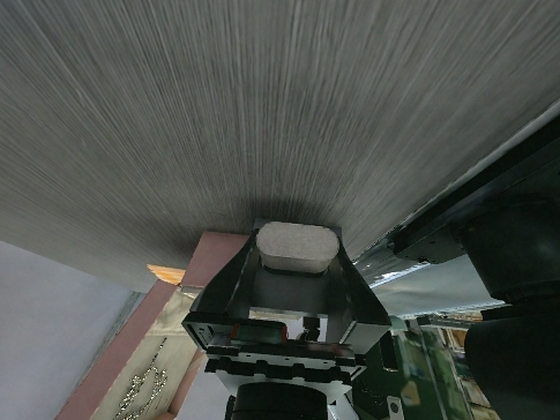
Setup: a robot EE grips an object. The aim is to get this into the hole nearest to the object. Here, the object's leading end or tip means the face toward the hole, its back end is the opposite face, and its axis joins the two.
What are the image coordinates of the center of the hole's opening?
[295, 260]

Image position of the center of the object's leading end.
[295, 256]

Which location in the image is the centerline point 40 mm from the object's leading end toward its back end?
[297, 241]

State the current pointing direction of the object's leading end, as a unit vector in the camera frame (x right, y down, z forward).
[-0.05, 0.53, 0.85]

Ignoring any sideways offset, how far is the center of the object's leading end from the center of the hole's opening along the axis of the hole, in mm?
Unclear at this size: probably 0 to 13 mm. A closer look would settle it.

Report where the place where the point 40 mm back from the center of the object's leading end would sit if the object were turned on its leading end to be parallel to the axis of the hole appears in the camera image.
[297, 238]

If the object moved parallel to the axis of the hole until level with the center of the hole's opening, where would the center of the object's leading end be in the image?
[294, 258]

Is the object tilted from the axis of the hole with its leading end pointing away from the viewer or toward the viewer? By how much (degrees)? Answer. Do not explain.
Away, 4 deg

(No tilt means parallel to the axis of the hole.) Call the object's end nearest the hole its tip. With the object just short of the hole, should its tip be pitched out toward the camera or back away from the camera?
Out toward the camera

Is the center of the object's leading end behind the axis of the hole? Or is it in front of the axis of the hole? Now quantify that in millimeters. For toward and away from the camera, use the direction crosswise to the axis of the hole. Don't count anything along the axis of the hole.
Behind, 2 mm
